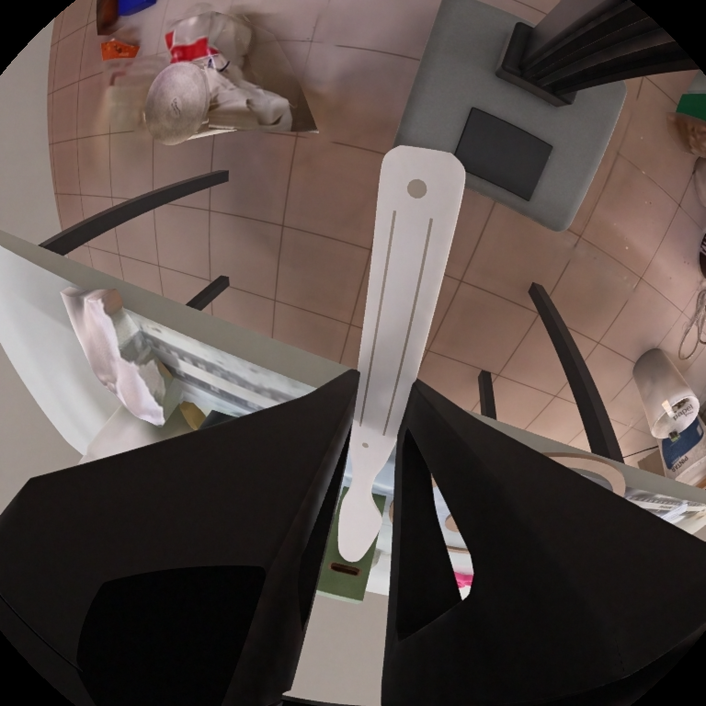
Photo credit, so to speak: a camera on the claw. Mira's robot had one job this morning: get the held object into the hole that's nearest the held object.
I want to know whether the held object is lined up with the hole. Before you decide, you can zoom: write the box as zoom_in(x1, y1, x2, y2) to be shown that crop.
zoom_in(280, 510, 380, 610)
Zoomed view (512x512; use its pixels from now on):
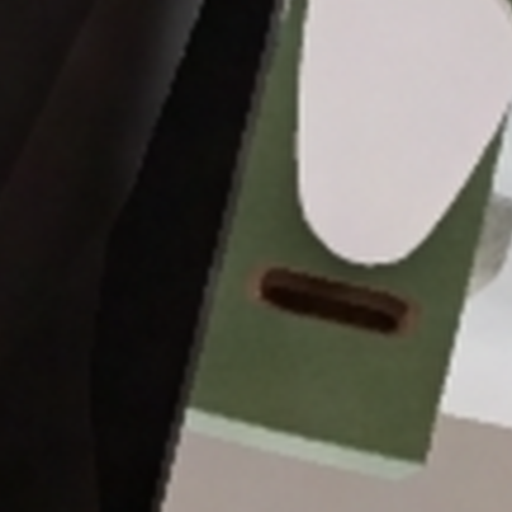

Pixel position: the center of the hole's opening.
(333, 300)

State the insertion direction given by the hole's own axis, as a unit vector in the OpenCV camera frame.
[-0.09, 0.76, 0.64]

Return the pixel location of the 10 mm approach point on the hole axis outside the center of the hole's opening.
(339, 287)

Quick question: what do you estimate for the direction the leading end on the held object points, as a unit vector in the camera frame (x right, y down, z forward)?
[-0.10, 0.83, 0.55]

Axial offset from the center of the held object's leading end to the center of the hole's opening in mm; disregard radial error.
Unclear from nearly end-on: roughly 6 to 28 mm. A side view would settle it.

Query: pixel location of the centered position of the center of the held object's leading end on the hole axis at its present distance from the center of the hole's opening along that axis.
(339, 287)

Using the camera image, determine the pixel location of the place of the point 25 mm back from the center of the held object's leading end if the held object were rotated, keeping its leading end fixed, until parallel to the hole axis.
(366, 209)

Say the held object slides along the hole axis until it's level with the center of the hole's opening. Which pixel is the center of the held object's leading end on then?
(341, 269)

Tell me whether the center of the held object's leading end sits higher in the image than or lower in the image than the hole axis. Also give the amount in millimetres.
4.2 mm higher

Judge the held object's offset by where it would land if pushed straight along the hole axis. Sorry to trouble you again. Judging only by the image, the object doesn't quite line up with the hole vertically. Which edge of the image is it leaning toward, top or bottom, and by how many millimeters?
Top, 4.2 mm

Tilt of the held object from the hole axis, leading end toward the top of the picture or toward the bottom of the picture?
Down

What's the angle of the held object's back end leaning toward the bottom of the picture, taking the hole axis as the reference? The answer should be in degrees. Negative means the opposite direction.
-7

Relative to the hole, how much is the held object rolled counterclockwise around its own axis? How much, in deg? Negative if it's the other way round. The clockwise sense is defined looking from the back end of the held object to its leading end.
-12

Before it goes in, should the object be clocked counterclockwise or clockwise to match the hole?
counterclockwise
